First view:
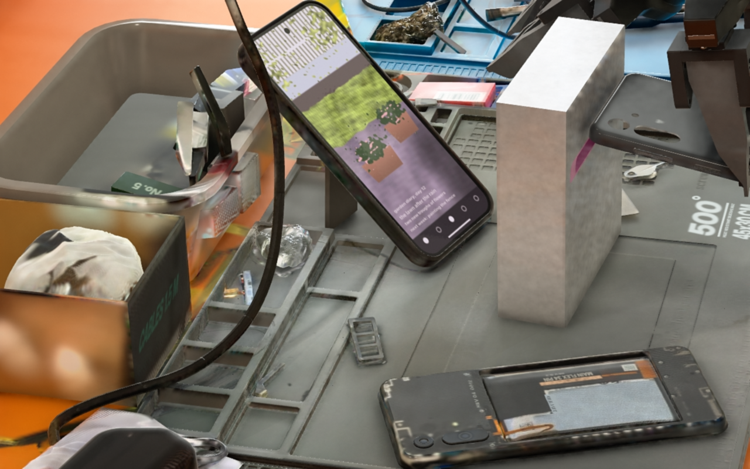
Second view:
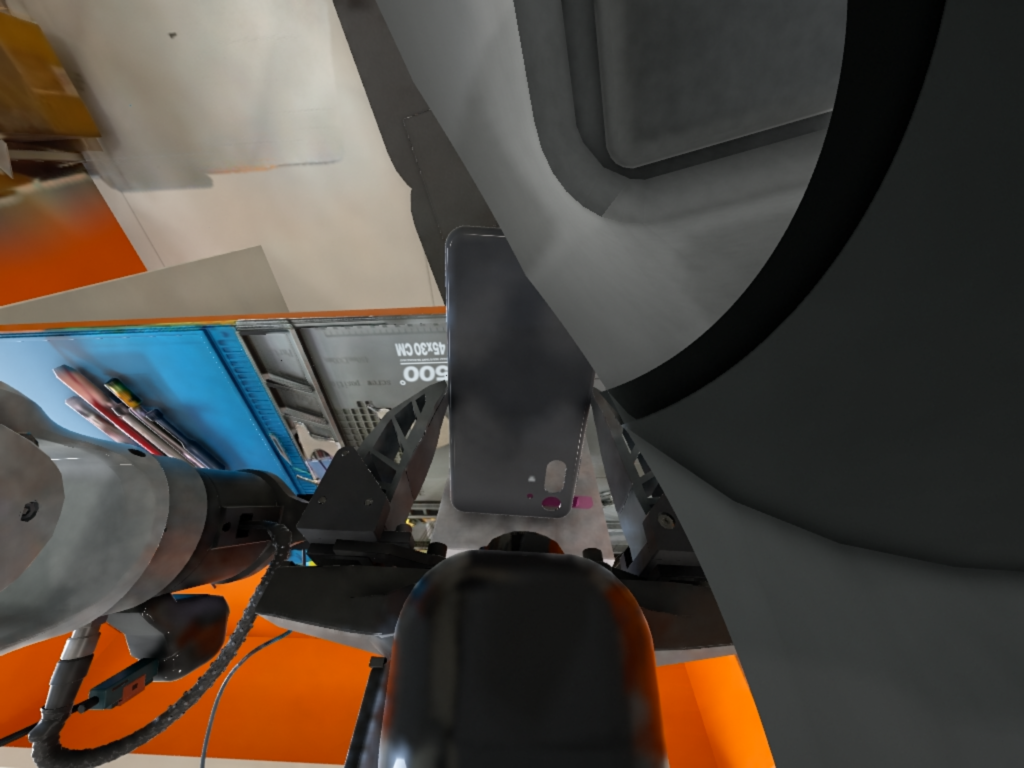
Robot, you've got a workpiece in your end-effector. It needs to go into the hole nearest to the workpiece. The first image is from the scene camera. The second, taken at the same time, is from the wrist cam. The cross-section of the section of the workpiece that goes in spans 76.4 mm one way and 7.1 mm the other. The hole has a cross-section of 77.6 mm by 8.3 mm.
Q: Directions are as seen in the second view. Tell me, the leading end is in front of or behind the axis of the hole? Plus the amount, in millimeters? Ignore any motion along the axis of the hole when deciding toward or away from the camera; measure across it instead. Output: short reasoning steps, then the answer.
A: The second view: leading end at (510, 513), hole at (522, 498)
The first view: leading end at (605, 103), hole at (596, 133)
Let g be the gap along the axis, d the offset away from the second view's camera, and s the offset to the right in the second view
s ≈ -7.0 mm
In the second view it looks -9.9 mm out along the axis: 0.63 g + 0.78 d + 0.02 s = -9.9
In the first view it looks 2.3 mm out along the axis: 0.97 g + 0.1 d - 0.22 s = 2.3
Solving: g = 2.3 mm, d = -14.3 mm
Final answer: In front, 14.3 mm
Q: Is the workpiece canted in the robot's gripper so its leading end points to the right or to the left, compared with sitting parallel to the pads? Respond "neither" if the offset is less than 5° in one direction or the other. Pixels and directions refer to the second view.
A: neither
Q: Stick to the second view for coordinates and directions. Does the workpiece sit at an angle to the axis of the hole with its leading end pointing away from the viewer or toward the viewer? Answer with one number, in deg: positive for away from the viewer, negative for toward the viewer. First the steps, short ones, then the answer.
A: If it were straight, the workpiece would be seen about 37° from end-on
It's seen about 44° from end-on
Its back end leans 44 - 37 = 7° away from the viewer, so its leading end points toward the viewer
Final answer: -7
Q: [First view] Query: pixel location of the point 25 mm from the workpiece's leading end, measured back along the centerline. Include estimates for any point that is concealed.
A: (650, 115)
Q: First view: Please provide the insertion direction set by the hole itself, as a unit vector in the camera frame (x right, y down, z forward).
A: [-0.93, -0.15, 0.32]
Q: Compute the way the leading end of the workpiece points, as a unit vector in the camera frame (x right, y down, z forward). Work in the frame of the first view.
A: [-0.93, -0.26, 0.26]
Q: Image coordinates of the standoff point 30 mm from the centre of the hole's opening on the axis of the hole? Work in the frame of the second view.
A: (525, 467)
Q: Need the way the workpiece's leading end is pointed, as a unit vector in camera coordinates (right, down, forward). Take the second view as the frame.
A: [-0.06, 0.91, 0.41]
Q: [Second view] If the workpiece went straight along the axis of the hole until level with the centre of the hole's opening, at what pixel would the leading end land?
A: (510, 515)
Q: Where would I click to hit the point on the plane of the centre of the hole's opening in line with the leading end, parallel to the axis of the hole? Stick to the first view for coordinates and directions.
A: (601, 103)
